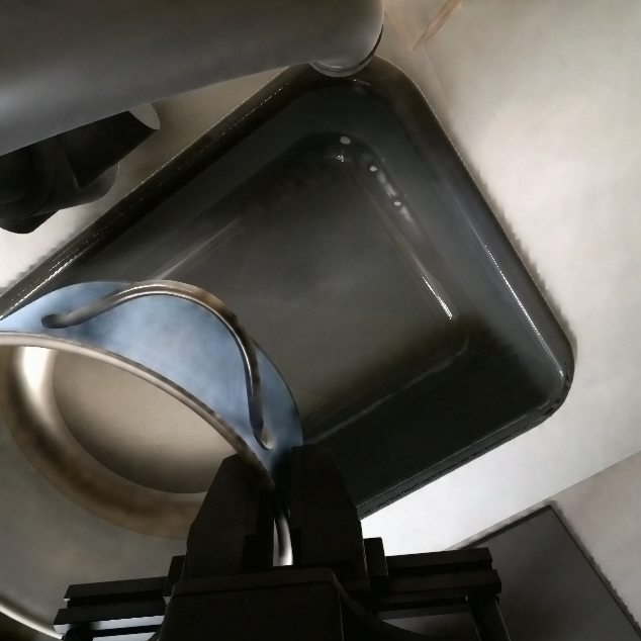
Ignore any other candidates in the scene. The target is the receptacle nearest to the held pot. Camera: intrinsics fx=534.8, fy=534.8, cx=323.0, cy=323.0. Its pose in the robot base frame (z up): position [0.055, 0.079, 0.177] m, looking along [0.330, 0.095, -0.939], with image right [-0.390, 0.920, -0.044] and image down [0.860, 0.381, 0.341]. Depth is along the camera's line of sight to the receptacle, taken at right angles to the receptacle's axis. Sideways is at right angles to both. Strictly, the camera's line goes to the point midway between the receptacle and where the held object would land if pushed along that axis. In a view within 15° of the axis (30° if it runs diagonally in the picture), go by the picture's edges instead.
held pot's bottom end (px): (158, 410)
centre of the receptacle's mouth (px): (249, 382)
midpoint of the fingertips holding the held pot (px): (282, 473)
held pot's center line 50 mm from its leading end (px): (84, 516)
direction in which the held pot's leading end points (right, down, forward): [0.15, -0.46, 0.88]
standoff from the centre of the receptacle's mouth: 38.1 mm
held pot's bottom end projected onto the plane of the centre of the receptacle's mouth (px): (187, 367)
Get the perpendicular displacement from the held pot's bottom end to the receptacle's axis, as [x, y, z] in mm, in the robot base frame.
[-4.1, 26.8, 0.0]
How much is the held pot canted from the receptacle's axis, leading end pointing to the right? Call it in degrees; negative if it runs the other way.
2
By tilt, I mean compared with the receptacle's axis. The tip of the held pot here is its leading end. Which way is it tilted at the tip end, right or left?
right
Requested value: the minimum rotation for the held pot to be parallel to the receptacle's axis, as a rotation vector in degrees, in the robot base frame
[-2, -9, 0]
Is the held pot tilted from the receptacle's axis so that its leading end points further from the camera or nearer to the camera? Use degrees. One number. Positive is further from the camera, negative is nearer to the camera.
-10
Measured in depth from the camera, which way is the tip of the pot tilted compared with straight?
Toward the camera
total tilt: 10 degrees
